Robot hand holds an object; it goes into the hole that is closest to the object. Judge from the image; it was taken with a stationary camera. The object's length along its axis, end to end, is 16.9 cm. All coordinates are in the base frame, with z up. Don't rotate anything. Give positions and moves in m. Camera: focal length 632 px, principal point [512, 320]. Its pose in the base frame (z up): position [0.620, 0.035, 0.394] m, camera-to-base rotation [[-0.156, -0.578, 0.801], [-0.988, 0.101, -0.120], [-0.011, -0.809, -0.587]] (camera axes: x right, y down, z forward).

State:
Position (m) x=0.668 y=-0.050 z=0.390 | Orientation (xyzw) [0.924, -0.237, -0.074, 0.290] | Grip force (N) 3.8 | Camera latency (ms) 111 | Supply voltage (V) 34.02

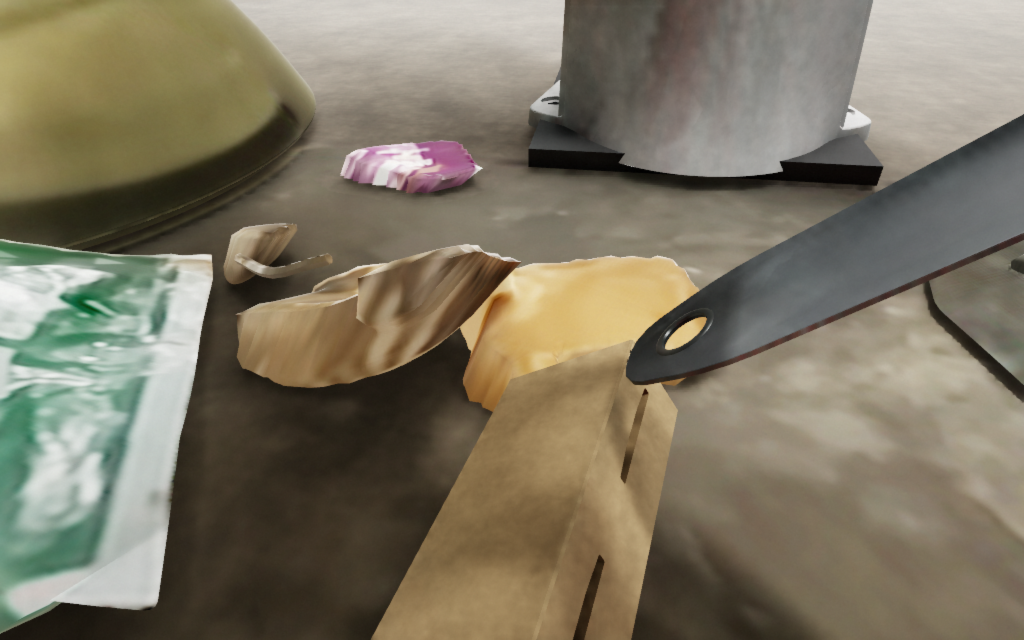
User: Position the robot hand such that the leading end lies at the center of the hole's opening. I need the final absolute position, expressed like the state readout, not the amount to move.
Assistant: x=0.665 y=-0.051 z=0.377
